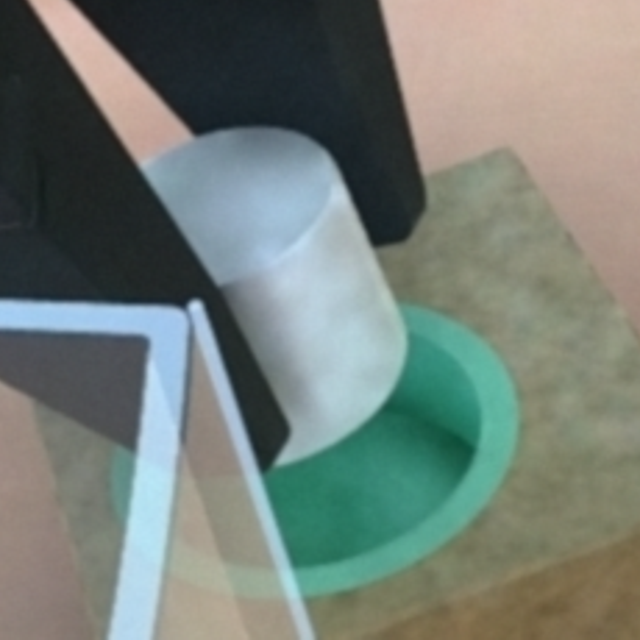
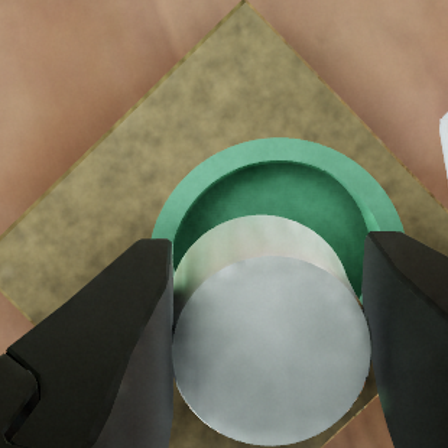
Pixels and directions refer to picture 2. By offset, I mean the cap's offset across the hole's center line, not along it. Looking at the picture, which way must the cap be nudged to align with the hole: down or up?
Up

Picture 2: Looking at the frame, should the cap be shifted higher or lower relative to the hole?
Higher

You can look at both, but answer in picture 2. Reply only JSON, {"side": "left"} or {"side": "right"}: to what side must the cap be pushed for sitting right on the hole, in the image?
{"side": "right"}

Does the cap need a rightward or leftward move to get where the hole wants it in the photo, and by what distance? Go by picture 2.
Rightward, 2.7 mm

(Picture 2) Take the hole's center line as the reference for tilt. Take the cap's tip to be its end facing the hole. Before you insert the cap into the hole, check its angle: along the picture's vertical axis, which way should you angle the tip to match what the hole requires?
Down
